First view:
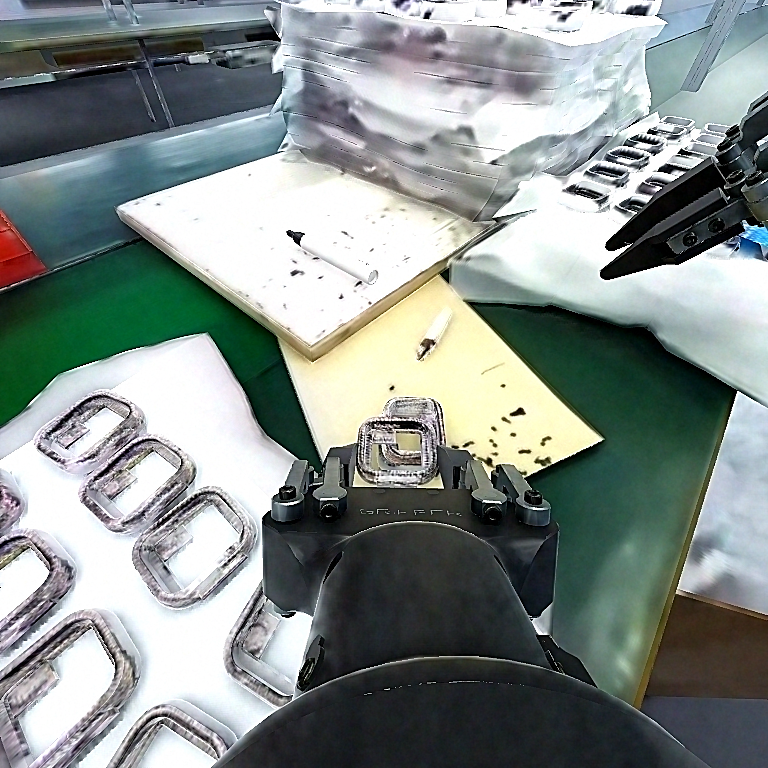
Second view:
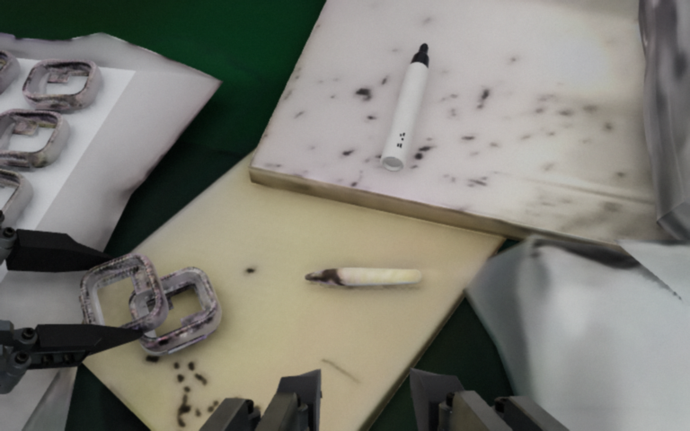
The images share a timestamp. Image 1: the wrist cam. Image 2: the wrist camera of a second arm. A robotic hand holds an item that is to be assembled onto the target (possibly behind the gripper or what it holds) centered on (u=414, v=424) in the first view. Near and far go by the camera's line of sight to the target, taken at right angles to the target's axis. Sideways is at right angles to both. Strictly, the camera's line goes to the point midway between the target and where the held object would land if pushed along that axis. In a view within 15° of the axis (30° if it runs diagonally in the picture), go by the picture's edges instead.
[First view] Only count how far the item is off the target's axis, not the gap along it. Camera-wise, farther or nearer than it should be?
Nearer

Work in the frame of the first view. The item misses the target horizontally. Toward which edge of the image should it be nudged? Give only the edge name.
right
